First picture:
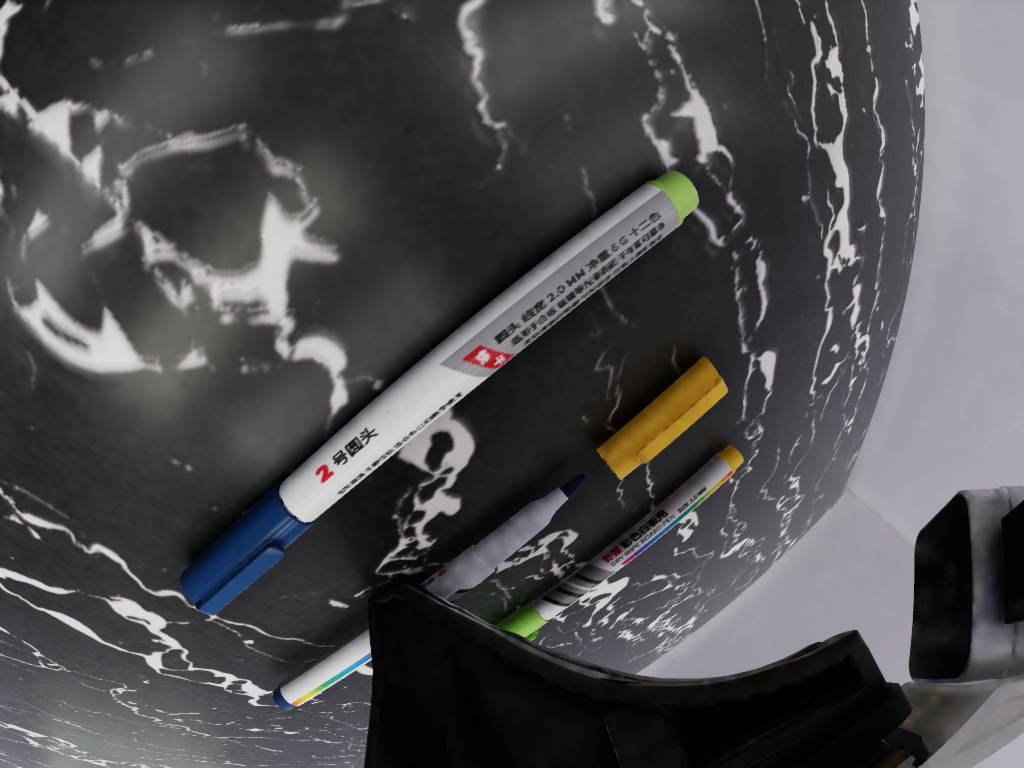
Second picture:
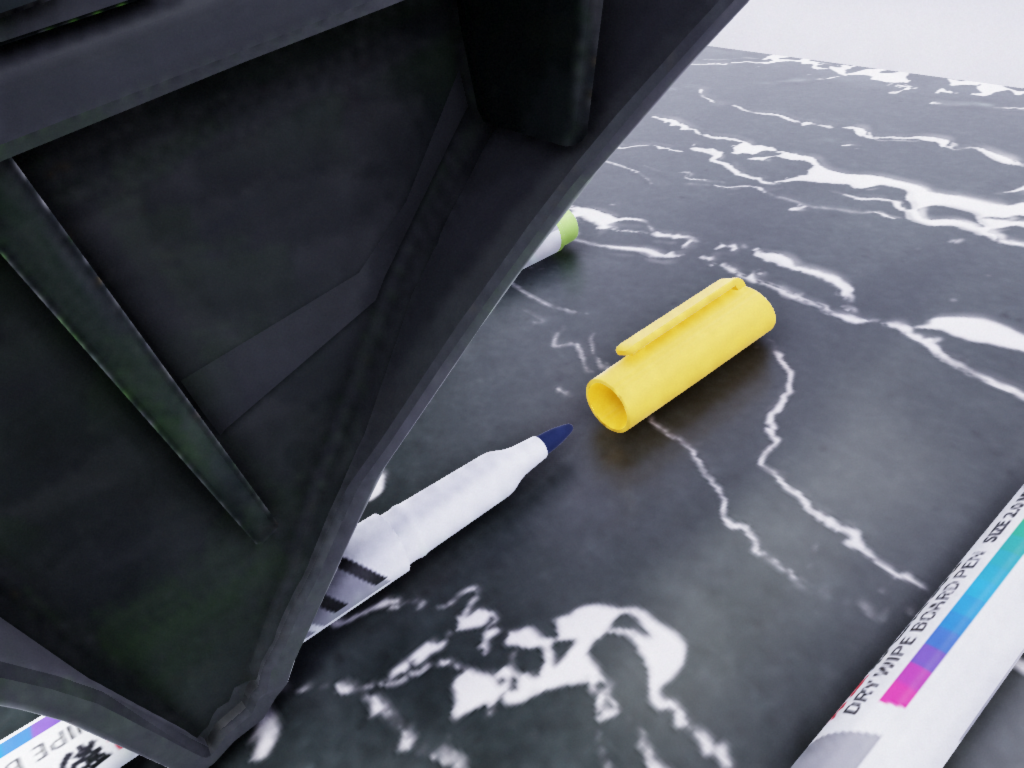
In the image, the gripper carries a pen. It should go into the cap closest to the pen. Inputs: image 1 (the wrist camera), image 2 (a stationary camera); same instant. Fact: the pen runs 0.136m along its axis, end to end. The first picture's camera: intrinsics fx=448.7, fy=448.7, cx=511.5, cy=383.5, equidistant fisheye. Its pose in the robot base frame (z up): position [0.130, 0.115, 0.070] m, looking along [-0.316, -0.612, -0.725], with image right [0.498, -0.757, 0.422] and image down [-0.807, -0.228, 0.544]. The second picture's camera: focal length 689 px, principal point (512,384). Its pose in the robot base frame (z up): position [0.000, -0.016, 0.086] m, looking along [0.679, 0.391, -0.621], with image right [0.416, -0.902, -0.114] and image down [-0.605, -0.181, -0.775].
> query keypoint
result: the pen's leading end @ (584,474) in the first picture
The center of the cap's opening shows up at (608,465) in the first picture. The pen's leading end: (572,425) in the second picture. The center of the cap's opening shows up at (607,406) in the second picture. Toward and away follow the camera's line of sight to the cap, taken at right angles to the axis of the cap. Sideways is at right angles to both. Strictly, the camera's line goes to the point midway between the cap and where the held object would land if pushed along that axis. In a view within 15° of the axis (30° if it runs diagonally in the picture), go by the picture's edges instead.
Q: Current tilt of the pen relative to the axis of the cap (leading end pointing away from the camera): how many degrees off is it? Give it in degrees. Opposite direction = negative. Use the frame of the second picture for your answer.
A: 2

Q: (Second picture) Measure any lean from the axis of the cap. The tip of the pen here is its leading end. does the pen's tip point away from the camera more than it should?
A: yes

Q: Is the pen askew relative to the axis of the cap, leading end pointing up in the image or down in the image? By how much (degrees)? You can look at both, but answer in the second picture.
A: Down, 1°

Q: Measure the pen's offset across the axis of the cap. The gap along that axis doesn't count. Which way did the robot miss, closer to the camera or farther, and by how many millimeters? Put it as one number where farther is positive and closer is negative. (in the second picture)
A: +2.1 mm

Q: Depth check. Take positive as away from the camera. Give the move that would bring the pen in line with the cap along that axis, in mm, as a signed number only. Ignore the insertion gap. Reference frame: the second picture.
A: -2.1
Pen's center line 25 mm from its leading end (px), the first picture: (515,532)
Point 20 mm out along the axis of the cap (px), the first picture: (551,509)
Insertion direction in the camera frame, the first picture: [0.78, -0.63, -0.02]
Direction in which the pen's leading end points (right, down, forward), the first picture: [0.76, -0.65, 0.01]
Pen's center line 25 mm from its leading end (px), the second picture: (456,500)
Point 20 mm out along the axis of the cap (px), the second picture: (520,466)
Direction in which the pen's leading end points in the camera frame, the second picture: [0.77, -0.44, 0.47]
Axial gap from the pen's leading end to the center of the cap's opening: 6.8 mm
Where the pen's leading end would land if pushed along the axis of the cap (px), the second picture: (599,407)
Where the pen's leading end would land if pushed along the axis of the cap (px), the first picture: (603,459)

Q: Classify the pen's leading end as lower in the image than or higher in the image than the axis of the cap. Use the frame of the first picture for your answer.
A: Higher

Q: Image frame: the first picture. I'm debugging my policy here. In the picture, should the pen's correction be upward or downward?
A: Downward

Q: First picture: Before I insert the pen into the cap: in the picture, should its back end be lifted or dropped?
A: Lifted

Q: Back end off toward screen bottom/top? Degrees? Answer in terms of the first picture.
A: Toward screen bottom, 2°
